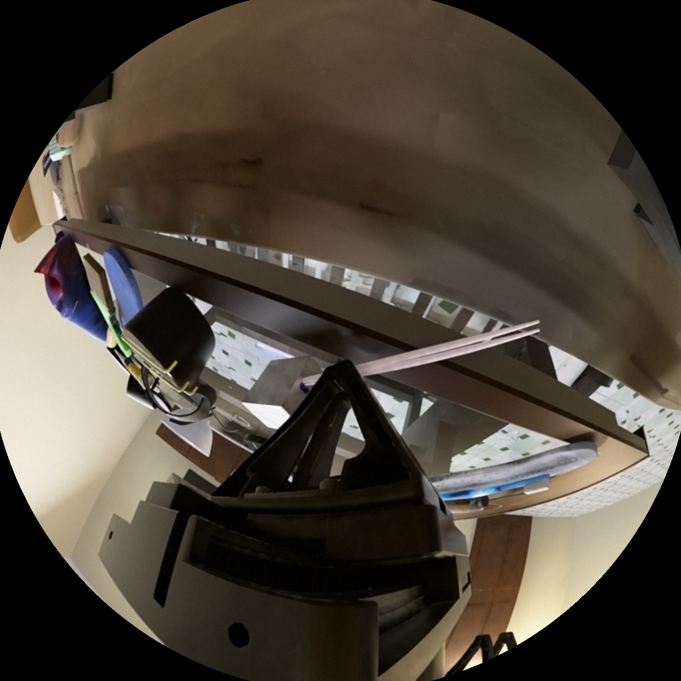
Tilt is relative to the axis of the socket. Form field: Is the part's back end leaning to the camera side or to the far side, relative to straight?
The back end leans 2.9° to the far side.
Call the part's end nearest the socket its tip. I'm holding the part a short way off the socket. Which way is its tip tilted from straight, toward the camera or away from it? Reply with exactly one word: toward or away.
toward
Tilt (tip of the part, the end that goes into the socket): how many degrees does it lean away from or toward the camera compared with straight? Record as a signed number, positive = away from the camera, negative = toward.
-2.9°
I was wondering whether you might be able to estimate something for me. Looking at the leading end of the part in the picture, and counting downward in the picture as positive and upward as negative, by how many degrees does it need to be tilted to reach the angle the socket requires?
-7.0°
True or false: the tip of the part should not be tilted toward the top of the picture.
False
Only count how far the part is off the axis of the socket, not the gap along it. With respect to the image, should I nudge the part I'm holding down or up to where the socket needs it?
down
